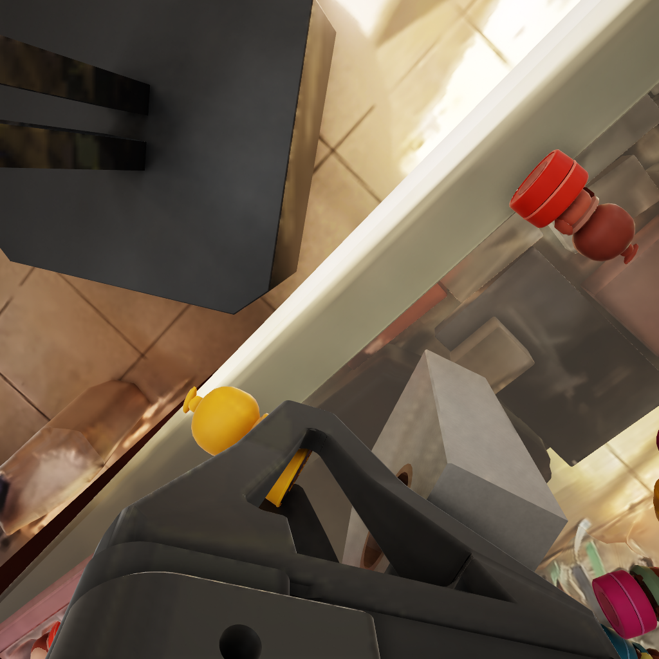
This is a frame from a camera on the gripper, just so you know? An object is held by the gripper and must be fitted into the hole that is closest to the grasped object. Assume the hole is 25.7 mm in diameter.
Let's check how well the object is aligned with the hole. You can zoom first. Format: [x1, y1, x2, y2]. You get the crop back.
[120, 250, 480, 610]
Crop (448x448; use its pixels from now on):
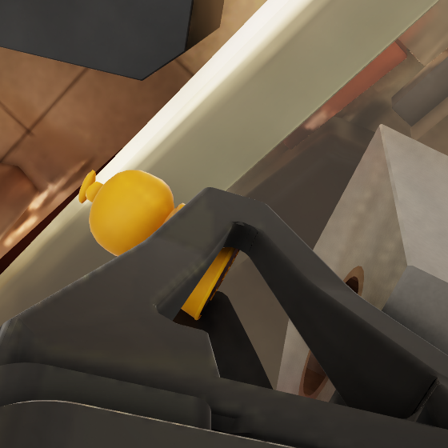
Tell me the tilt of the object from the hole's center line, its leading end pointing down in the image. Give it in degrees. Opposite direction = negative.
4
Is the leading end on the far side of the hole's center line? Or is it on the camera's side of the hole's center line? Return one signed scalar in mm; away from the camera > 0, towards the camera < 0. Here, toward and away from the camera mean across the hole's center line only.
-1.8
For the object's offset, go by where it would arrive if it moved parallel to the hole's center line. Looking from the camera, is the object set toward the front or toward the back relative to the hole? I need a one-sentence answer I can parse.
It is set toward the front.
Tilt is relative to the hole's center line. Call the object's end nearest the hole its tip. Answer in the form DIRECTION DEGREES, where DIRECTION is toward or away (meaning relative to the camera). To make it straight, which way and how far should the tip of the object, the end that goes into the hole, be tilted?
away 4
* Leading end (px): (226, 270)
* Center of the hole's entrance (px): (330, 334)
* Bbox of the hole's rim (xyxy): [303, 276, 358, 396]
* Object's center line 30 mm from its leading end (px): (105, 198)
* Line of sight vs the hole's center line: 78 deg
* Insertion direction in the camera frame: [0.90, 0.44, -0.04]
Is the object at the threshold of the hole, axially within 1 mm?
No
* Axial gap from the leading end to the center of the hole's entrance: 25.3 mm
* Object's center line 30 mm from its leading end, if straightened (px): (98, 205)
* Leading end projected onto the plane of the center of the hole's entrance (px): (336, 325)
